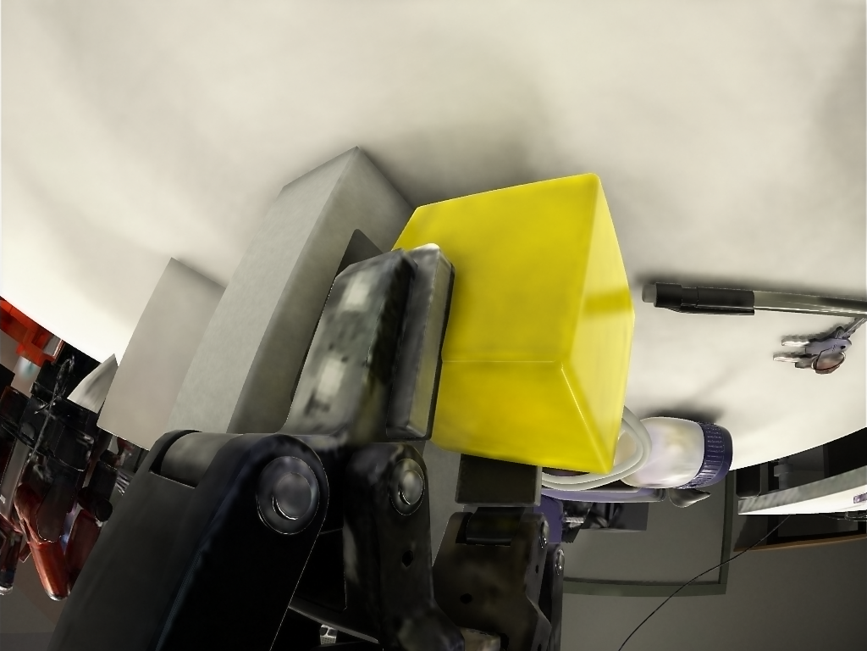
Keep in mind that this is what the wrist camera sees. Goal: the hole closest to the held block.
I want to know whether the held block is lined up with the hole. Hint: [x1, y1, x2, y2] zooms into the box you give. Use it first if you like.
[210, 150, 680, 620]
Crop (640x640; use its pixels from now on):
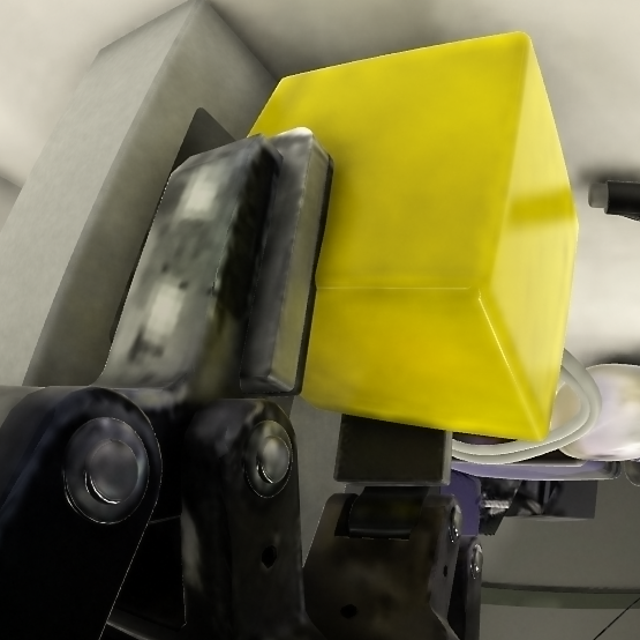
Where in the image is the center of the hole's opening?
(243, 276)
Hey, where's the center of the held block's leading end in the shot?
(296, 248)
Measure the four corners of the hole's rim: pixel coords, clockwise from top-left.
(199, 103), (330, 234), (286, 430), (106, 342)
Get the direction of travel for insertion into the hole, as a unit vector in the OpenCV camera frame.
[-0.82, 0.11, 0.57]
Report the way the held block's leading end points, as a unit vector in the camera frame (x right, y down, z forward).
[-0.80, 0.02, 0.59]
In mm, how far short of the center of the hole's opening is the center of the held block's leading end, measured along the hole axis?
10.3 mm
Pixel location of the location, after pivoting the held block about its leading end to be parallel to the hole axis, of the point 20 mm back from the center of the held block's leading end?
(386, 237)
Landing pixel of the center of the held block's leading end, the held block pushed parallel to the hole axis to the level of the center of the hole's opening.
(257, 253)
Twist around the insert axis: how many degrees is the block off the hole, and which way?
7°, clockwise
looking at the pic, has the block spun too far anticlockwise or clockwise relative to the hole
clockwise
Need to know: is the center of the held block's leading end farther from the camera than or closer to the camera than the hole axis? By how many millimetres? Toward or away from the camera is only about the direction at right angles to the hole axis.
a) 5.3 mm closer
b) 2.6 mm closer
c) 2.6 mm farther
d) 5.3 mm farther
d
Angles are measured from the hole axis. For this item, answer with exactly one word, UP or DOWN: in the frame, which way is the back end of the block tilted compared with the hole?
DOWN
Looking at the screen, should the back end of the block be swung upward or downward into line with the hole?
upward
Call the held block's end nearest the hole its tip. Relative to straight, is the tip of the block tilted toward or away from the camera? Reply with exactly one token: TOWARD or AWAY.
AWAY
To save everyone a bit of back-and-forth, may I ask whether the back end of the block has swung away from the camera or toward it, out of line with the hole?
Toward
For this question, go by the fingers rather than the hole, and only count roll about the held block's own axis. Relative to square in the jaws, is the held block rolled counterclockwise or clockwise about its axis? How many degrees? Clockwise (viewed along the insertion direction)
6 degrees clockwise
